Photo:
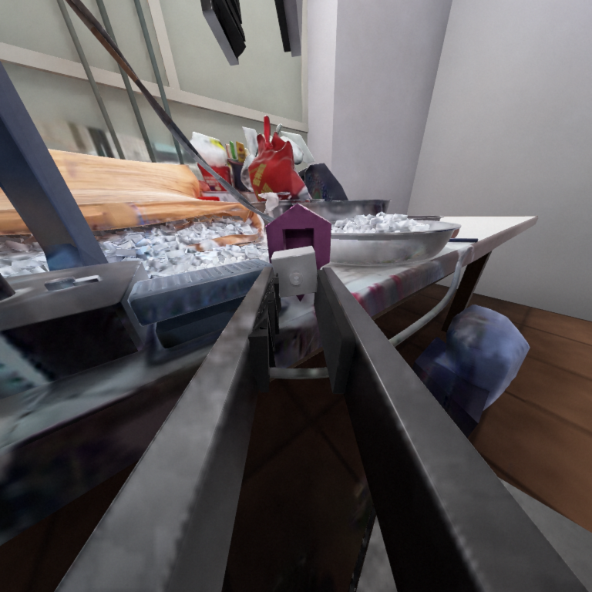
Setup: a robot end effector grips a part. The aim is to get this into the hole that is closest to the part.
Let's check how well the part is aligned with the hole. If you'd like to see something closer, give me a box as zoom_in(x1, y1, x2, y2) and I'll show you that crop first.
zoom_in(250, 210, 350, 310)
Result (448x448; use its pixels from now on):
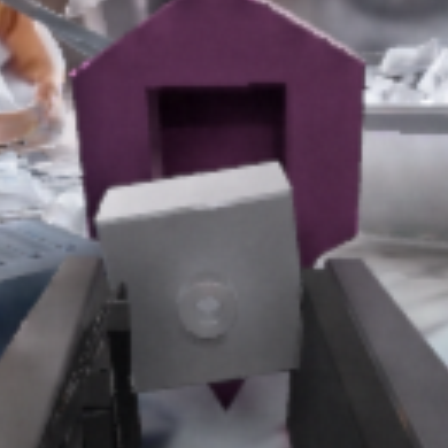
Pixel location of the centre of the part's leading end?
(205, 256)
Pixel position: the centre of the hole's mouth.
(217, 157)
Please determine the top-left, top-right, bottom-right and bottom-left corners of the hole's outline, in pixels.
(145, 87), (285, 83), (284, 223), (155, 225)
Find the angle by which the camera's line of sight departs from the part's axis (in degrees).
18°
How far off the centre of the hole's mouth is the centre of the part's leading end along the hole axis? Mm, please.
Hard to tell from nearly end-on: probably 32 to 45 mm. A side view would help.
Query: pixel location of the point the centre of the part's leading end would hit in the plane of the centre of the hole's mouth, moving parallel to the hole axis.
(232, 186)
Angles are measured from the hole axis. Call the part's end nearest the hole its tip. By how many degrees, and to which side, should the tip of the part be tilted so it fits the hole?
7° to the right
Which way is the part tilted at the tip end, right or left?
Left
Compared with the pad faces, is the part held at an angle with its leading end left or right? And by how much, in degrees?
0°
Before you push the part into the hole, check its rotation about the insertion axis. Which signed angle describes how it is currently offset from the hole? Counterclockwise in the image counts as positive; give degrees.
+6°
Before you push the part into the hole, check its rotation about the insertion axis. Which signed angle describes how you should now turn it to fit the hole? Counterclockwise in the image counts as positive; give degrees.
-6°
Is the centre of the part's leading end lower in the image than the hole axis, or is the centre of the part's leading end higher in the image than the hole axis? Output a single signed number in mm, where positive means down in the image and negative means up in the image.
+4.2
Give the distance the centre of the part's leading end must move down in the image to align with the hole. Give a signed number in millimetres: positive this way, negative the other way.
-4.2
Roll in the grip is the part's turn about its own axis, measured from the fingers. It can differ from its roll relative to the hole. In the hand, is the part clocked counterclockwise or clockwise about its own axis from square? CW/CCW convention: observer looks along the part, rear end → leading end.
counterclockwise
